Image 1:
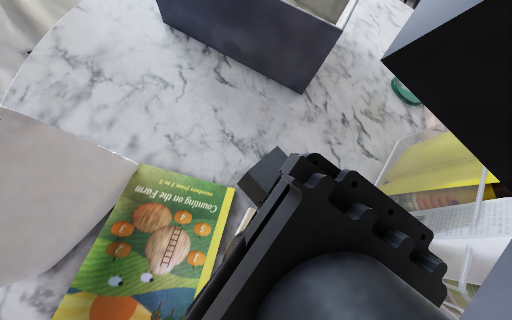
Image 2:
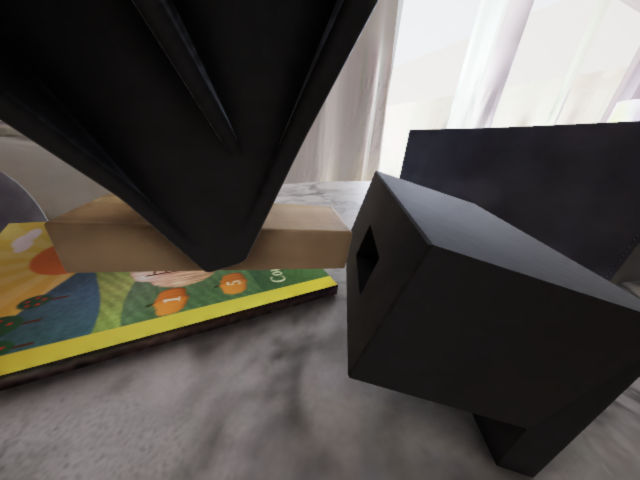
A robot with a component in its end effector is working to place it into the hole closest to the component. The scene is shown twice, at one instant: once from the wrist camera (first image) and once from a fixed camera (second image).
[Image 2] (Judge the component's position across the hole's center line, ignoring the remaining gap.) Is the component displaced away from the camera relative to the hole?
Yes

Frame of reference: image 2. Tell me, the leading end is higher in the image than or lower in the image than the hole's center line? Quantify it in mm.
higher, 5 mm

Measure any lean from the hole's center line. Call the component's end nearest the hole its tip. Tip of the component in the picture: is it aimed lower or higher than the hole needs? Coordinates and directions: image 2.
higher

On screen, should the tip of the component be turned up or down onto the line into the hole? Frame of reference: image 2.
down

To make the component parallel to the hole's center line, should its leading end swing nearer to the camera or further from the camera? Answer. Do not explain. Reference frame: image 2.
nearer

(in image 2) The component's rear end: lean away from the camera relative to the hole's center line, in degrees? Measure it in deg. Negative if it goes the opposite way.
-13.2

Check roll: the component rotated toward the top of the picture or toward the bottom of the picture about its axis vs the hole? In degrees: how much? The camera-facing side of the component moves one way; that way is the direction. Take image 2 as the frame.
up, 2.4 degrees
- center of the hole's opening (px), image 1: (268, 210)
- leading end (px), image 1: (259, 213)
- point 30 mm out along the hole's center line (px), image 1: (250, 231)
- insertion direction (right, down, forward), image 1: [0.65, -0.54, 0.54]
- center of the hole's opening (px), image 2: (365, 256)
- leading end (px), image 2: (338, 234)
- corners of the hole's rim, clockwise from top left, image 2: (370, 223), (379, 258), (359, 296), (356, 255)
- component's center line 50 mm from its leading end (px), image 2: (188, 231)
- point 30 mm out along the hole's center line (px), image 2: (285, 231)
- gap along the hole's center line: 11 mm
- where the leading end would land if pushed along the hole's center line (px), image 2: (366, 243)
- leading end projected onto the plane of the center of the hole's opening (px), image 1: (266, 205)

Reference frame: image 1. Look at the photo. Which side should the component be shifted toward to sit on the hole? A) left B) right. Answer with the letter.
B

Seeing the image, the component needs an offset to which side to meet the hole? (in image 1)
The right
